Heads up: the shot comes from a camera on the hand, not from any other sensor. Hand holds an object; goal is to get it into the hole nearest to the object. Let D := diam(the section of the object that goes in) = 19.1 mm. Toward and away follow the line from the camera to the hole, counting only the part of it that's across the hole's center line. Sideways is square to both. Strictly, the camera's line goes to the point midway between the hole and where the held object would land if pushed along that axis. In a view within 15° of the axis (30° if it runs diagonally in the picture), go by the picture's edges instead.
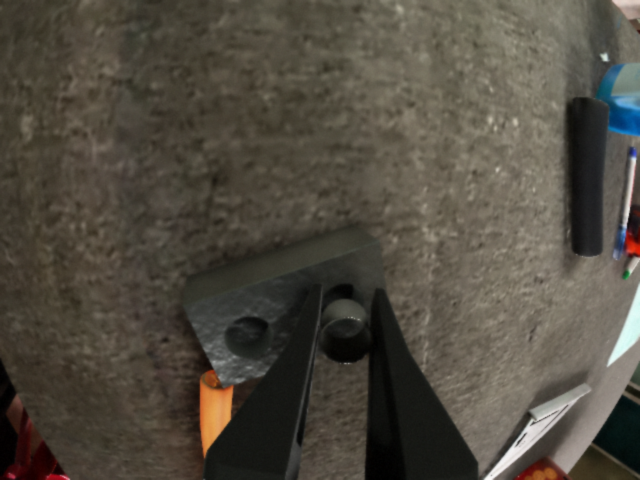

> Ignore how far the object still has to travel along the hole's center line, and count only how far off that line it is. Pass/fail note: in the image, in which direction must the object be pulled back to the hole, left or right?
Right

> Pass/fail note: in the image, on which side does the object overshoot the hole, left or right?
Left

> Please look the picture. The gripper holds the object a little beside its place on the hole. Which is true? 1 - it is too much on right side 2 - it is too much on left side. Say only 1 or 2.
2

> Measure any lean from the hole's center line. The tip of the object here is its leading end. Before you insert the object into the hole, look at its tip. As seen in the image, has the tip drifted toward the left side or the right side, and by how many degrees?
The right side, 12.0 degrees

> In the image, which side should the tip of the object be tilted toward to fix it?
Left

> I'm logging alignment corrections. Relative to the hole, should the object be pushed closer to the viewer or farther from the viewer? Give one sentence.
It should be pushed closer to the viewer.

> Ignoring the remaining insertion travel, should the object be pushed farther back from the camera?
No.

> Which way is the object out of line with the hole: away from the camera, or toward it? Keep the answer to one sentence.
It is out of line away from the camera.

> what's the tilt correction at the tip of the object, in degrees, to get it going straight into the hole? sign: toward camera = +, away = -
+17.6°

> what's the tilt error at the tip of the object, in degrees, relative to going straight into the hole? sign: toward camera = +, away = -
-17.6°

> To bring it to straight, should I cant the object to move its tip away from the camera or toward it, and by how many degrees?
Tip toward the camera, 17.6°
